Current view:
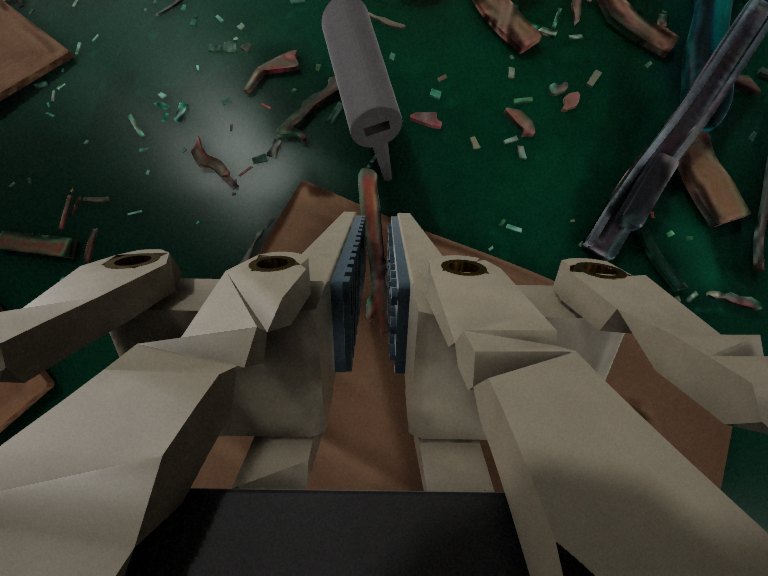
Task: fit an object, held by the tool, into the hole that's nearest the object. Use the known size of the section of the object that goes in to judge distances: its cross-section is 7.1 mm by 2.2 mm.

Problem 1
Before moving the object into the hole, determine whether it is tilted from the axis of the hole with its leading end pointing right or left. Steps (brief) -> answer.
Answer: Leading end at (366, 168)
50 mm back along its center line: (381, 311)
If it were straight, that would be at (403, 304)
The difference has a component of 24.7 px left
At about 3.06 px/mm, that's 24.7 / 3.06 = 8.1 mm
Its tail end leans asin(8.1 / 50) = 9° that way, so its leading end points right
So: right
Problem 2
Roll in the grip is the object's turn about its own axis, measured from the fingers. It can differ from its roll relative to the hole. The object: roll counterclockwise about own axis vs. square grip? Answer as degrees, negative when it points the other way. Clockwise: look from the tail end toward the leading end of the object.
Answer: 8
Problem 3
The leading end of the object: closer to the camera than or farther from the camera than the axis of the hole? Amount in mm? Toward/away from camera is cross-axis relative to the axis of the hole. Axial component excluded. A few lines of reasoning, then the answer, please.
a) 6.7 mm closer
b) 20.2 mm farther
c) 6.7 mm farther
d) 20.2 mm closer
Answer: Leading end at (366, 168), hole at (376, 128)
Gap along the axis ≈ 8.3 mm
Pushed straight in, it lands at (360, 148)
Its miss has a component of 13.7 px farther from the camera
Scale that way ≈ 2.03 px/mm
Offset = 13.7 / 2.03 = 6.7 mm
So: c
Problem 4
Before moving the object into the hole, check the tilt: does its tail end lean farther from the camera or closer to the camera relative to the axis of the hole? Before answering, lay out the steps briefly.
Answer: If it were straight, the object would be seen about 55° from end-on
It's seen about 66° from end-on
Its tail end leans 66 - 55 = 11° farther from the camera, so its leading end points closer to the camera
So: farther
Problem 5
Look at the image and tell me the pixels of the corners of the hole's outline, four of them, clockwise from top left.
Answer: (362, 128), (388, 120), (390, 128), (365, 136)
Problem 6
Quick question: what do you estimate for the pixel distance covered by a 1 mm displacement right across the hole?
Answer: 3.0
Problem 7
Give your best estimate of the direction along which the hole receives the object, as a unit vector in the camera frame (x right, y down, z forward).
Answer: [-0.25, -0.94, 0.24]
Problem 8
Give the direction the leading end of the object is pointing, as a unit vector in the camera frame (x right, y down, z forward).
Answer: [-0.11, -0.99, 0.05]
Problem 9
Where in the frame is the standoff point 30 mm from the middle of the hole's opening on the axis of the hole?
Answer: (400, 208)
